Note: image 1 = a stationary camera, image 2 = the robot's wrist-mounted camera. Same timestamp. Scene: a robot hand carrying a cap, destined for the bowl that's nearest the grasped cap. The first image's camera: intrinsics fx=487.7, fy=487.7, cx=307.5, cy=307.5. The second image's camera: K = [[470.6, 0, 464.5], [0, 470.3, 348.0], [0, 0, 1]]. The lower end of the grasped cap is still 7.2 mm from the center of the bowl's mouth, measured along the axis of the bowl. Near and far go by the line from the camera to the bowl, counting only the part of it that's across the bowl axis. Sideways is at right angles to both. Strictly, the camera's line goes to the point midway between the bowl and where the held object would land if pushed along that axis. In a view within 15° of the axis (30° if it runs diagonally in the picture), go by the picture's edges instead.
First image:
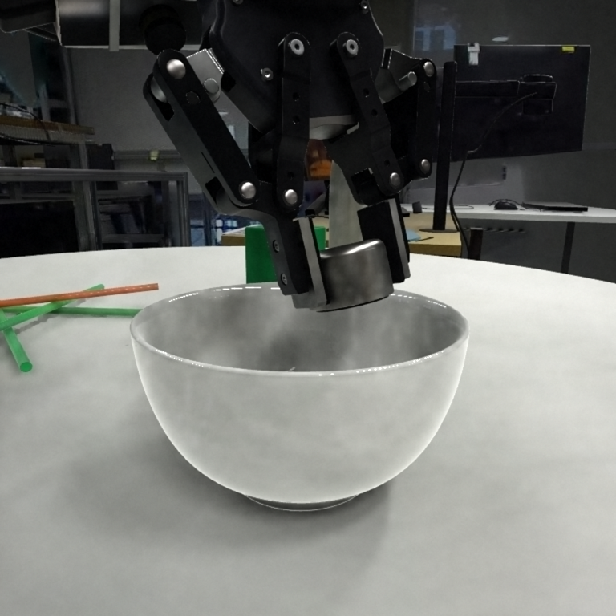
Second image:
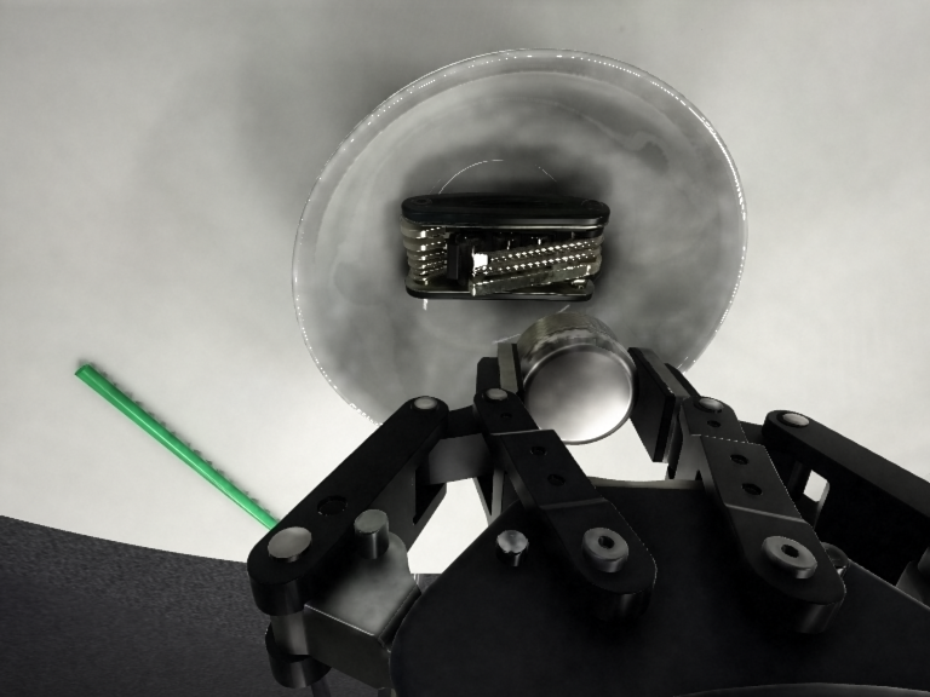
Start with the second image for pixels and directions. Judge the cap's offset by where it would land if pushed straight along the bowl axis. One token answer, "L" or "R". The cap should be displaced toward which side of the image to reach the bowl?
L

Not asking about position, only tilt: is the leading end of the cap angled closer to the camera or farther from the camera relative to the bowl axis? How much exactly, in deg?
farther, 15.8 deg

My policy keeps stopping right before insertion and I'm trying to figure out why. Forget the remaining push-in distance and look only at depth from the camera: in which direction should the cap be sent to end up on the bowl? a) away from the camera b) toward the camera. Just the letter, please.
b

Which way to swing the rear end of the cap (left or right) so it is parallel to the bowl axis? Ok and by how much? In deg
right, 0.6 deg
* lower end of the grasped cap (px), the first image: (352, 303)
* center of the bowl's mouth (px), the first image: (300, 313)
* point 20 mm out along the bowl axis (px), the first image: (300, 272)
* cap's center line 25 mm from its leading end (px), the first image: (340, 249)
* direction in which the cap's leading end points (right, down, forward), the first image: [0.22, 0.97, 0.10]
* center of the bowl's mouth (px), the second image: (521, 308)
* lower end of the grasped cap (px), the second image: (565, 361)
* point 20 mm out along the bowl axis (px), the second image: (533, 342)
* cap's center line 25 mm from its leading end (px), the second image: (578, 395)
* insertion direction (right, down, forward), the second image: [-0.08, -0.61, 0.79]
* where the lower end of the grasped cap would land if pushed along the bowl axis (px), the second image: (560, 349)
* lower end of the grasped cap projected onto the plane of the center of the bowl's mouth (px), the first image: (351, 318)
